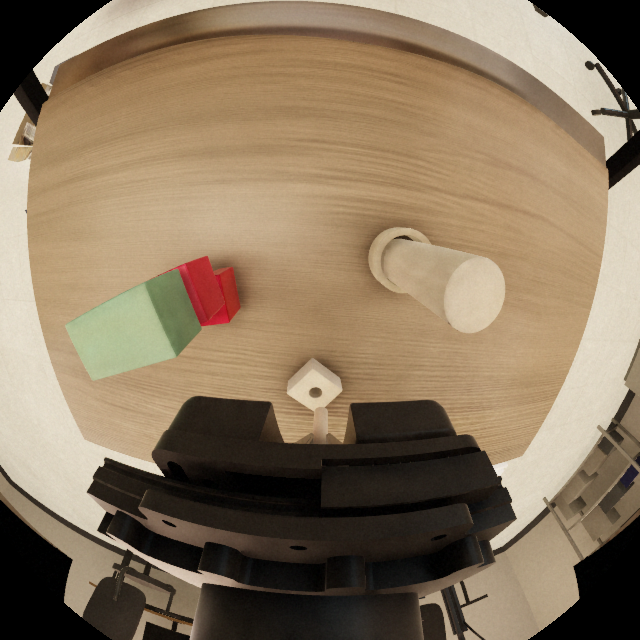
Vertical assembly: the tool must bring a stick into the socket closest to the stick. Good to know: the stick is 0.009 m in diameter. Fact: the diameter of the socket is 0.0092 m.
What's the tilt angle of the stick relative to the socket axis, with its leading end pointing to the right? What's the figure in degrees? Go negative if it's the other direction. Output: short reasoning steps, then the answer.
Leading end at (321, 411)
20 mm back along its center line: (320, 432)
If it were straight, that would be at (322, 432)
The difference has a component of 2.4 px to the left
At about 1.65 px/mm, that's 2.4 / 1.65 = 1.5 mm
Its rear end leans asin(1.5 / 20) = 4° that way, so its leading end points to the right
Answer: 4

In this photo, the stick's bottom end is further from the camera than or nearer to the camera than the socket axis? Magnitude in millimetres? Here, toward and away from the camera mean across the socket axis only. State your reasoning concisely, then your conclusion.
Leading end at (321, 411), socket at (315, 393)
Gap along the axis ≈ 18.4 mm
Pushed straight in, it lands at (319, 395)
Its miss has a component of 2.5 px further from the camera
Scale that way ≈ 1.1 px/mm
Offset = 2.5 / 1.1 = 2.3 mm
Answer: 2.3 mm further

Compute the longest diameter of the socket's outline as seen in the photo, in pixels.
13

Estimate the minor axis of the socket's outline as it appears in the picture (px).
10

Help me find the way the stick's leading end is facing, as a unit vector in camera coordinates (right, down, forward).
[0.02, -0.36, 0.93]

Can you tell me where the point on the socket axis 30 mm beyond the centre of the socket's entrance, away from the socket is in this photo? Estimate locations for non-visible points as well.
(317, 420)
